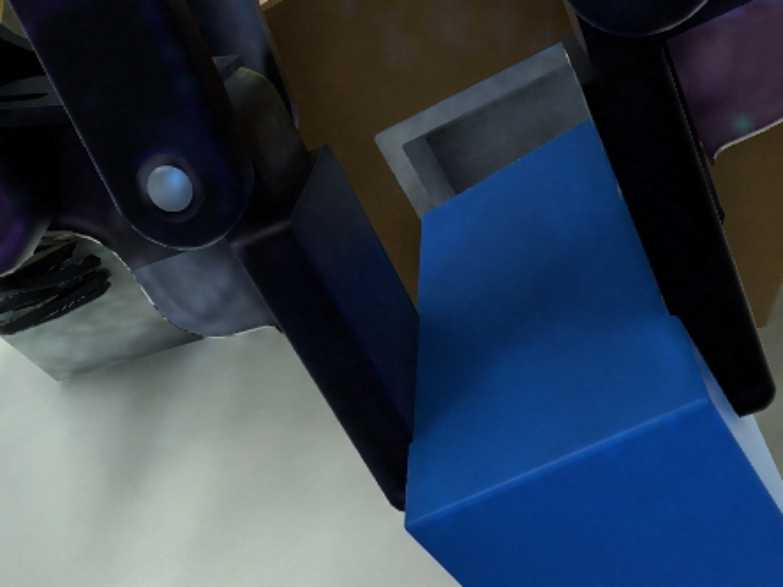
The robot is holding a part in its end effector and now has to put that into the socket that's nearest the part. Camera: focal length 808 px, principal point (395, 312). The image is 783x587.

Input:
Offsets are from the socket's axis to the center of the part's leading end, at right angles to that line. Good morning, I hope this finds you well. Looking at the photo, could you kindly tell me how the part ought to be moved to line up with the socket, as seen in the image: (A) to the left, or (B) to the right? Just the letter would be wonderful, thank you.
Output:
A

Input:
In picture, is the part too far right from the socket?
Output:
Yes

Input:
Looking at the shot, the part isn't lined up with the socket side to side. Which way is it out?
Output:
Right

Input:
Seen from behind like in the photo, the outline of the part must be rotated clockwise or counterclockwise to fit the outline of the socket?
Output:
clockwise

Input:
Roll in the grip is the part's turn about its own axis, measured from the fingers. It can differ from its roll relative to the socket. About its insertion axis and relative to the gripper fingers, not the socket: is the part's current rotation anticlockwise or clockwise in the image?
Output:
anticlockwise

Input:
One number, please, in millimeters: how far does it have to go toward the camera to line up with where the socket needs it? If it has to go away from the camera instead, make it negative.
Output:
+6.3 mm

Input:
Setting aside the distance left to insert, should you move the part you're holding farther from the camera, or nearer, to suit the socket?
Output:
Nearer
